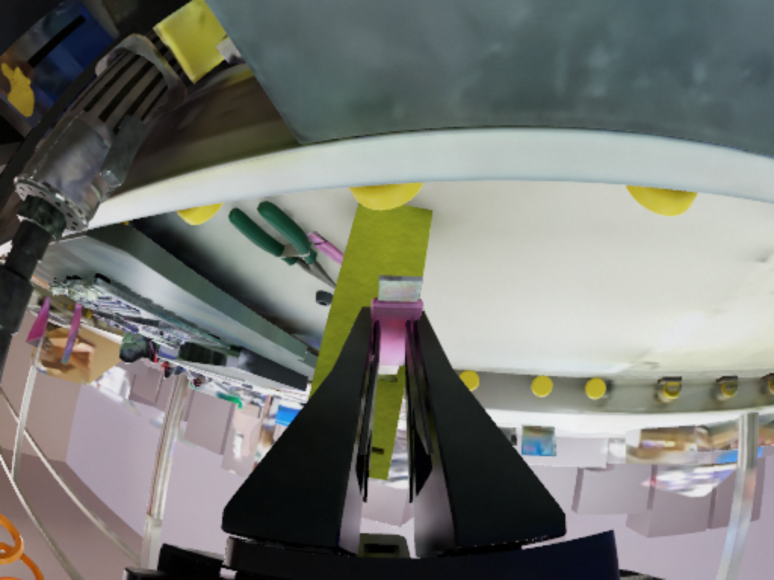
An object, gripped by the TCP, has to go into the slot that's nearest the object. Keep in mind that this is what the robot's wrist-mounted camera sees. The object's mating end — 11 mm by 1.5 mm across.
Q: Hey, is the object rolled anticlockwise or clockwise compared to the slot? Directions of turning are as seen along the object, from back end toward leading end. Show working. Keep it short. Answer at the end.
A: Across its leading end, its midline runs from (376, 372) to (396, 372)
Matched to the slot, that would run from (376, 370) to (396, 374)
So it's rolled about 9° anticlockwise
So: anticlockwise
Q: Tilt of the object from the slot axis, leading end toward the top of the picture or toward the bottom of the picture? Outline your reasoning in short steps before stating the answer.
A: Leading end at (386, 372)
50 mm back along its center line: (390, 345)
If it were straight, that would be at (392, 352)
The difference has a component of 7.1 px toward the top of the picture
At about 2.45 px/mm, that's 7.1 / 2.45 = 2.9 mm
Its back end leans asin(2.9 / 50) = 3° that way, so its leading end points toward the bottom of the picture
So: down
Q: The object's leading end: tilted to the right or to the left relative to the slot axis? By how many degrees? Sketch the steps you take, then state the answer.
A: Leading end at (386, 372)
50 mm back along its center line: (390, 345)
If it were straight, that would be at (392, 352)
The difference has a component of 1.3 px to the left
At about 2.52 px/mm, that's 1.3 / 2.52 = 0.5 mm
Its back end leans asin(0.5 / 50) = 1° that way, so its leading end points to the right
So: right, 1°
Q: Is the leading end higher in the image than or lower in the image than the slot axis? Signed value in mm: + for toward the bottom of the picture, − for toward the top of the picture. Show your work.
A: Leading end at (386, 372), slot at (385, 377)
Gap along the axis ≈ 4.5 mm
Pushed straight in, it lands at (386, 374)
Its miss has a component of 3.6 px toward the top of the picture
Scale that way ≈ 1.81 px/mm
Offset = 3.6 / 1.81 = 2.0 mm
So: -2.0
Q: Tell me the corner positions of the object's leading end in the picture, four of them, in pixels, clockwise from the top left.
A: (376, 371), (396, 371), (396, 374), (376, 373)
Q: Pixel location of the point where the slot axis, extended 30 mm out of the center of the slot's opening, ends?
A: (388, 368)
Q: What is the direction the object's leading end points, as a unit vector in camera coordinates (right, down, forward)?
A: [-0.04, 0.44, 0.90]
